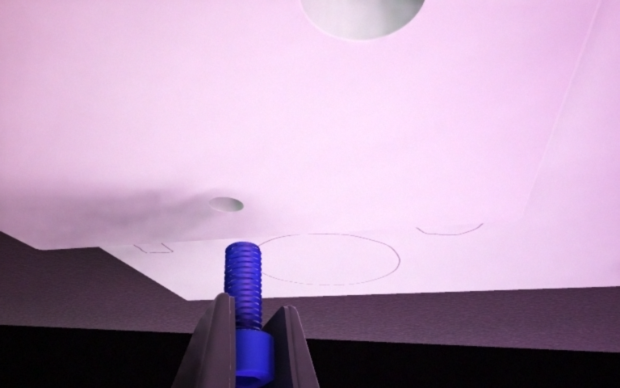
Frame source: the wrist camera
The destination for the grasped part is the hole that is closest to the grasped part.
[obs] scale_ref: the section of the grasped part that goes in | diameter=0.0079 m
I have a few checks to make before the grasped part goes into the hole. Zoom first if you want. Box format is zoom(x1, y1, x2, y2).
zoom(80, 78, 390, 388)
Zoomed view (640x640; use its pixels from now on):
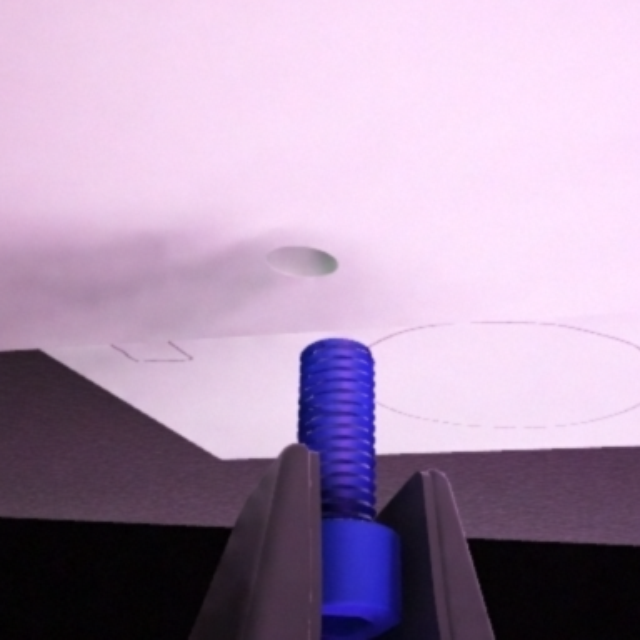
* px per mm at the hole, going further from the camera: 3.4
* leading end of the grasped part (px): [337, 356]
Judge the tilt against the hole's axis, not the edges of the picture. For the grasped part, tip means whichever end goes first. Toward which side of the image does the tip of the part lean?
Left
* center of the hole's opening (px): [302, 263]
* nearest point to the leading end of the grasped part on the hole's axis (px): [286, 393]
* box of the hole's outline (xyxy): [267, 247, 336, 278]
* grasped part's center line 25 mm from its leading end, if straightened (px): [313, 603]
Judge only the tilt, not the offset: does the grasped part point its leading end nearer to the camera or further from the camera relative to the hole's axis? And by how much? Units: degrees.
further, 9°
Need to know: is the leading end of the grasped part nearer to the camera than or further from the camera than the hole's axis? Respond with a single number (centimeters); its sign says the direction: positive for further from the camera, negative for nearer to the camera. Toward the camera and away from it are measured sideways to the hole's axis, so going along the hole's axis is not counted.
-1.4
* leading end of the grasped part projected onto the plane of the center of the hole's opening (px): [351, 215]
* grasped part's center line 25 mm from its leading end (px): [334, 594]
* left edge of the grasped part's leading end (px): [299, 355]
